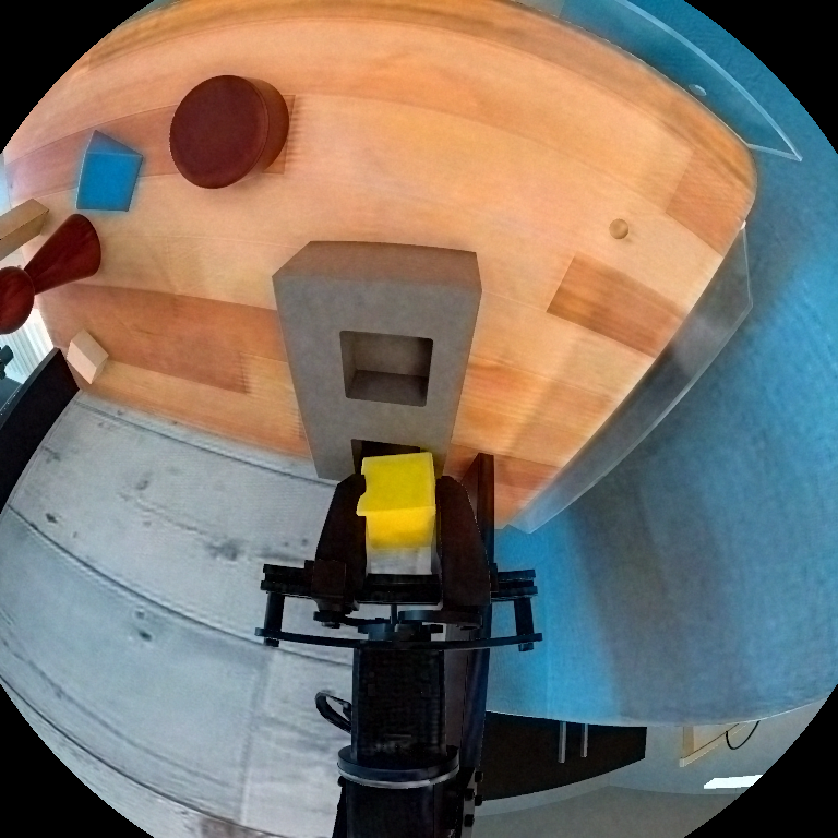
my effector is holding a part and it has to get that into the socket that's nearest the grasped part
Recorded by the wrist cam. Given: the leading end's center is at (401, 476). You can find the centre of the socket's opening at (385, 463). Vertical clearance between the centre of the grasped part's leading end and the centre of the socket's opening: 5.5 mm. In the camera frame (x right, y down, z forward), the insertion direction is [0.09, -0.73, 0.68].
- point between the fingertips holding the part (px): (401, 487)
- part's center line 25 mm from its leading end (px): (400, 525)
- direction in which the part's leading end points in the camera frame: [-0.02, -0.64, 0.77]
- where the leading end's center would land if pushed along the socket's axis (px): (403, 465)
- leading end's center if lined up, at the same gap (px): (383, 473)
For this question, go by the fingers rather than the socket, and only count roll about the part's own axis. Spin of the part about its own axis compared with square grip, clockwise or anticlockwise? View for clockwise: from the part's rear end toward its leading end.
anticlockwise
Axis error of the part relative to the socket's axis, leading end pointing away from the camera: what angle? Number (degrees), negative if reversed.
8
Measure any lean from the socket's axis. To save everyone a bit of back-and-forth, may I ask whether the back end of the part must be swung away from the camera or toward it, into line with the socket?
Away
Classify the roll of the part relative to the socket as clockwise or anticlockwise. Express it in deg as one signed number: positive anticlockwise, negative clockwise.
11
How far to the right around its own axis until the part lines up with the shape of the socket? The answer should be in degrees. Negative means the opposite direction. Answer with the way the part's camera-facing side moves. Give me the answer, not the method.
11
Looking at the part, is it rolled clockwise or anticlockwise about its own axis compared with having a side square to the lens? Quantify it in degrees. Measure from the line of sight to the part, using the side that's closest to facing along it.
anticlockwise, 9°
